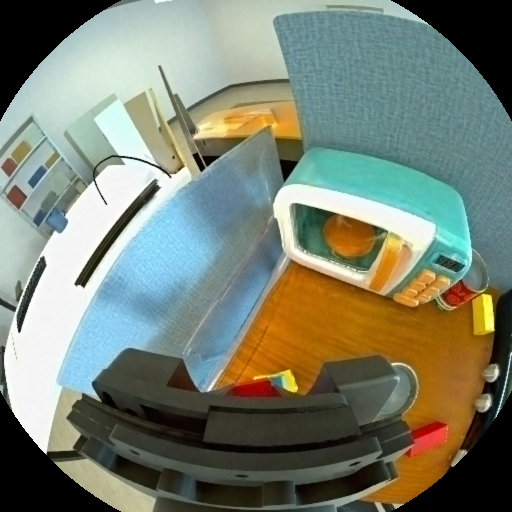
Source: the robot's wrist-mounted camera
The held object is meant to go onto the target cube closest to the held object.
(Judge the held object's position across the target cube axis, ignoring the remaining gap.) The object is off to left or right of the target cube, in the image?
Left

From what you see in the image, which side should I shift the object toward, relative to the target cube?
The right

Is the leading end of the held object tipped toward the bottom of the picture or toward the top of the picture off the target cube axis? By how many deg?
Unclear from this view: somewhere between 5° up and 26° down. I'd look again from closer, or from another side.

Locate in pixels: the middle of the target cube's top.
(267, 394)

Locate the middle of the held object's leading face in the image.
(254, 396)

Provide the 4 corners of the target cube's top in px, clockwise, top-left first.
(249, 381), (281, 376), (286, 406), (254, 410)

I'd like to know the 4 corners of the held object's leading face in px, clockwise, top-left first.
(233, 382), (268, 376), (275, 407), (240, 414)

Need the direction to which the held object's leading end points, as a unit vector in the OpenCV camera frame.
[0.00, 0.49, 0.87]

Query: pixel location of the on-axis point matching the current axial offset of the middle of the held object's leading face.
(265, 396)

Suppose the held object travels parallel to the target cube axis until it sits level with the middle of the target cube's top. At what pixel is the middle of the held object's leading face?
(257, 393)

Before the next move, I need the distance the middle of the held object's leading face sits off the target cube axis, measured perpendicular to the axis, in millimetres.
9.0
